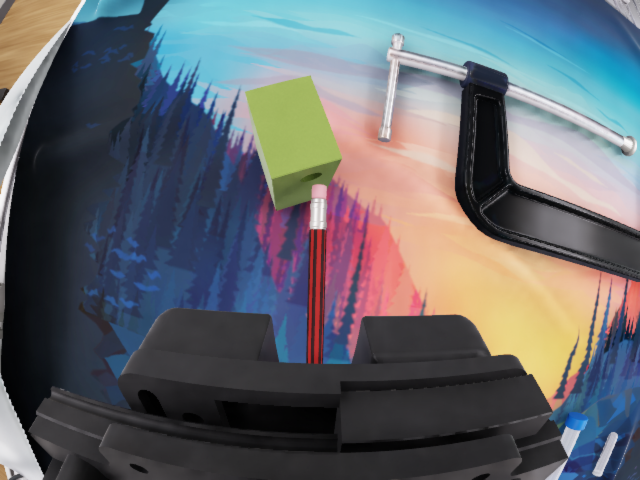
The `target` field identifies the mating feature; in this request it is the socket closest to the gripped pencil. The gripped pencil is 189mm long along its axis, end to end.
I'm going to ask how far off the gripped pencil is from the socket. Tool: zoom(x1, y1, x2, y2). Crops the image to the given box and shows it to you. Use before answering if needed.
zoom(270, 150, 390, 270)
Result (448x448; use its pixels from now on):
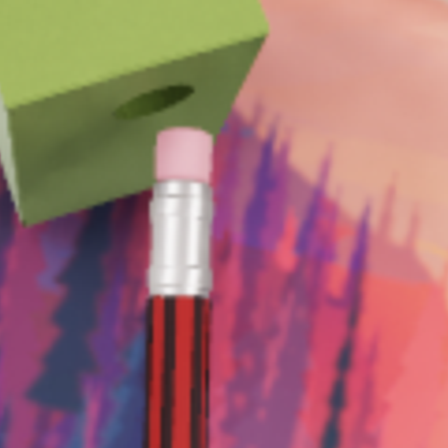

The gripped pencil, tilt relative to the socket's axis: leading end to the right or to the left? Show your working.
Leading end at [184, 132]
30 mm back along its center line: [177, 360]
If it were straight, that would be at [257, 348]
The difference has a component of 79.5 px to the left
At about 7.75 px/mm, that's 79.5 / 7.75 = 10.3 mm
Its tail end leans asin(10.3 / 30) = 20° that way, so its leading end points to the right
Answer: Right

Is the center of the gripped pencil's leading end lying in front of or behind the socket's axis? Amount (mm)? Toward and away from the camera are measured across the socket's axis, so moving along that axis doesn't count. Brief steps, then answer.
Leading end at [184, 132], socket at [153, 102]
Gap along the axis ≈ 6.9 mm
Pushed straight in, it lands at [167, 85]
Its miss has a component of 11.0 px toward the viewer
Scale that way ≈ 1.92 px/mm
Offset = 11.0 / 1.92 = 5.7 mm
Answer: In front, 5.7 mm

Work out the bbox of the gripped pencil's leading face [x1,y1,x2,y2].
[156, 126, 211, 139]

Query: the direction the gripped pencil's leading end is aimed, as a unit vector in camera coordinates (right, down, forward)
[0.03, -1.00, 0.07]

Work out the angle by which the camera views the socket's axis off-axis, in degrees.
75°

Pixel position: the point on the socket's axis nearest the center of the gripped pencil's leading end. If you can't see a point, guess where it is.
[169, 148]
